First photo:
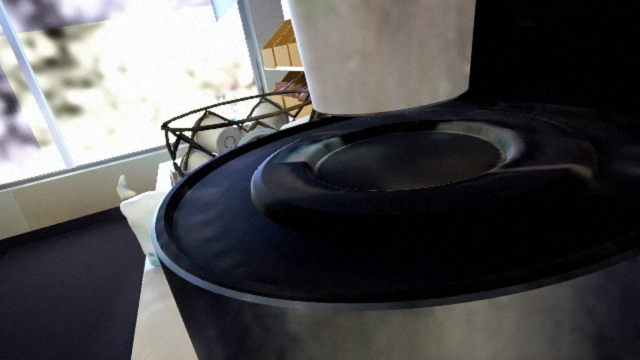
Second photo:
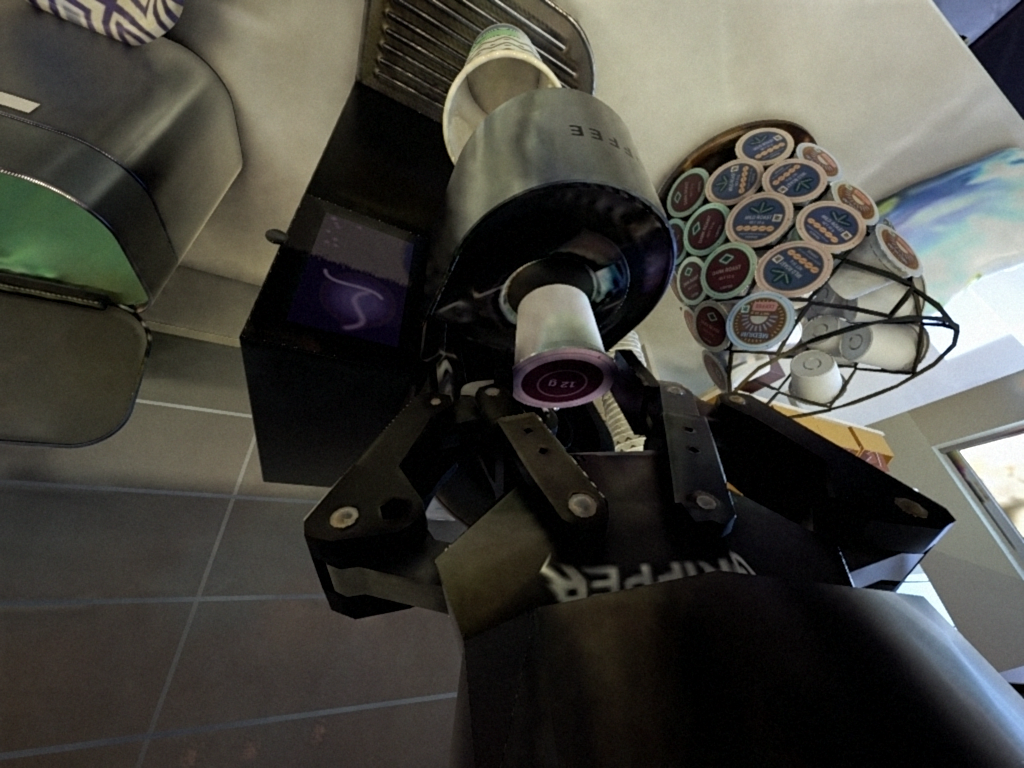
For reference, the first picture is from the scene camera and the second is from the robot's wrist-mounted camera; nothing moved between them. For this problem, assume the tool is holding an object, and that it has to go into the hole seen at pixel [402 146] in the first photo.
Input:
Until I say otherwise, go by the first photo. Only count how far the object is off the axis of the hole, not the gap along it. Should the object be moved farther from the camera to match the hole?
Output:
Yes
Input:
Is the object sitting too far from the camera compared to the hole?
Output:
No
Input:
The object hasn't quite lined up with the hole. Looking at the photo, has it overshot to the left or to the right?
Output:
It has overshot to the left.
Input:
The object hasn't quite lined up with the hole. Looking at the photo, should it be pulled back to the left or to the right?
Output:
It should be pulled back to the right.
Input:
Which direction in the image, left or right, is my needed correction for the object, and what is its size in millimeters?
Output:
Right, 3 mm
